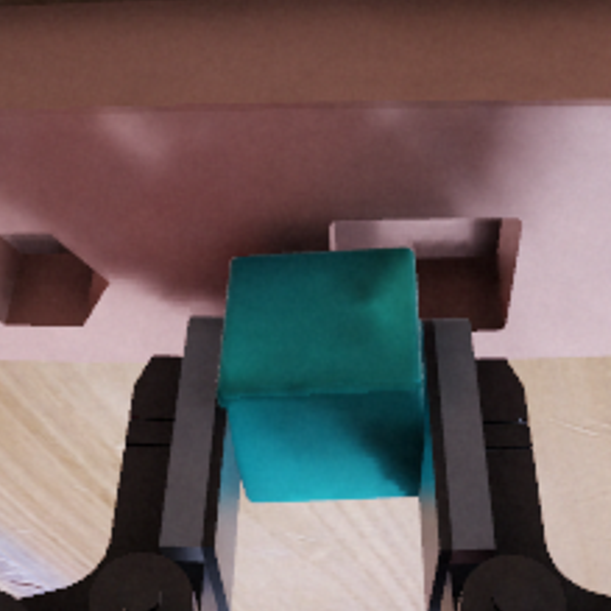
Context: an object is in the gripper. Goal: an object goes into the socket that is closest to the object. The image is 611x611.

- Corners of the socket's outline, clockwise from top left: (329, 220), (523, 217), (505, 330), (335, 334)
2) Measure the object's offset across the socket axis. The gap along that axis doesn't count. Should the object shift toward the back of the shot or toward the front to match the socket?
Toward the front
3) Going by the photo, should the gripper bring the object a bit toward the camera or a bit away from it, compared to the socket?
A bit toward the camera, 1.8 mm.
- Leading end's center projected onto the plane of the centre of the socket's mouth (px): (330, 289)
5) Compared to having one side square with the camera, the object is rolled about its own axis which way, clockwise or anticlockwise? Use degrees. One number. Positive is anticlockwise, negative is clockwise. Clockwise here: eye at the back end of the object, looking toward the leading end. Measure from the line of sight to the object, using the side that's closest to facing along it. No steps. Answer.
6
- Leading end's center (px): (329, 310)
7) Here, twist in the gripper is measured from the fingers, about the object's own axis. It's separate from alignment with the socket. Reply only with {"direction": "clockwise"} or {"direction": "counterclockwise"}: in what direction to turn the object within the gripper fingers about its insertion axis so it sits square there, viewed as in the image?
{"direction": "clockwise"}
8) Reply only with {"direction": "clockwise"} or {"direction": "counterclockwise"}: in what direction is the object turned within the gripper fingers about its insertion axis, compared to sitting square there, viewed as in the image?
{"direction": "counterclockwise"}
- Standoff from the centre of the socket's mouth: 4.0 mm
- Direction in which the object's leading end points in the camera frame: [-0.01, -0.66, 0.75]
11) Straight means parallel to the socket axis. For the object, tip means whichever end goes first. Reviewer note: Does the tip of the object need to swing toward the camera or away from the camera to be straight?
The tip needs to swing 6° toward the camera.
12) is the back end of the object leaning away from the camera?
no
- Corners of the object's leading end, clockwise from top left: (228, 251), (414, 241), (420, 362), (256, 370)
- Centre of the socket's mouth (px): (423, 280)
